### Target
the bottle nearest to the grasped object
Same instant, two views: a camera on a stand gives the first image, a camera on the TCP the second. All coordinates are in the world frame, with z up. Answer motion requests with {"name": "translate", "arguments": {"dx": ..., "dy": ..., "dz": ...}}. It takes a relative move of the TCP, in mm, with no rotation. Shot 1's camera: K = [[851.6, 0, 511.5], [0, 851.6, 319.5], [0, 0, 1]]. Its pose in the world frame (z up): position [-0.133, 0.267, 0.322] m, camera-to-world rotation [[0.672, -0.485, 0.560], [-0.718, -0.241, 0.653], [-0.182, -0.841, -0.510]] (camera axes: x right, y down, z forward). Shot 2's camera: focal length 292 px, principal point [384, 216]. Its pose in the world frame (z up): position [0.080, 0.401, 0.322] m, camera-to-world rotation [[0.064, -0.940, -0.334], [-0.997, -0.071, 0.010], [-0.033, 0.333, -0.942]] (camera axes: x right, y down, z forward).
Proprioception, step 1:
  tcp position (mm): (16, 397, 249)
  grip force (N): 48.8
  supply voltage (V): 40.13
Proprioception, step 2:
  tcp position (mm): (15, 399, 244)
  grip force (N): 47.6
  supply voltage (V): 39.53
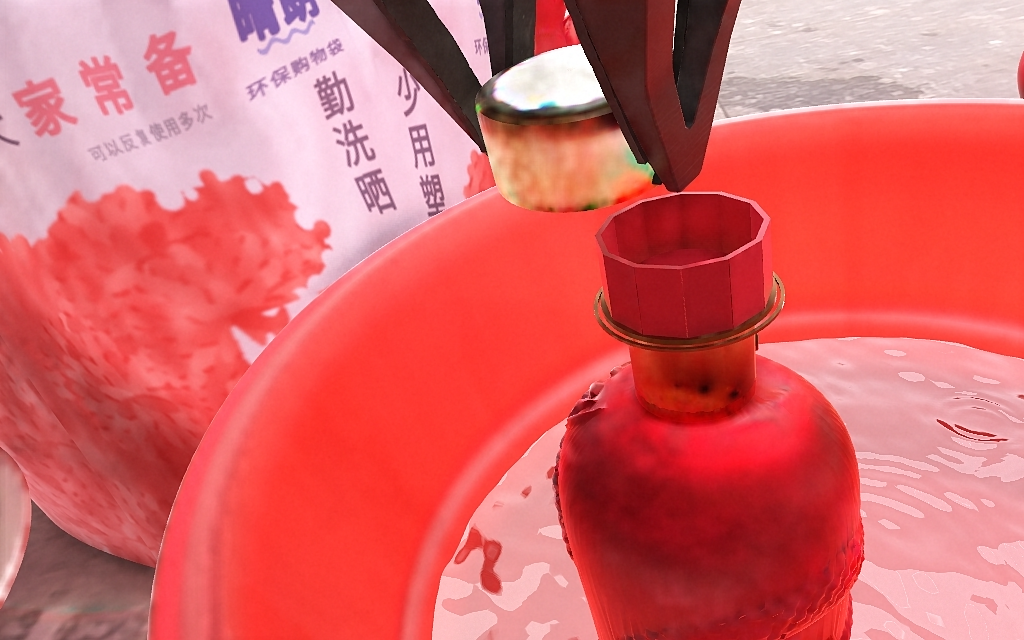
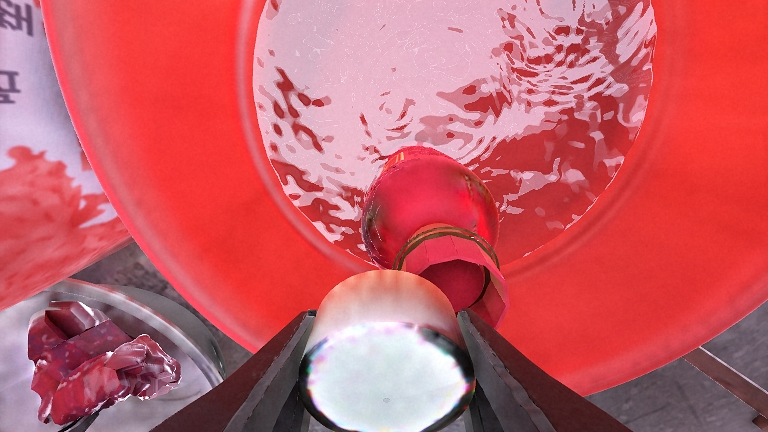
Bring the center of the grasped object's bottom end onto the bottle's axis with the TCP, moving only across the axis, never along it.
{"name": "translate", "arguments": {"dx": 1, "dy": -25, "dz": 0}}
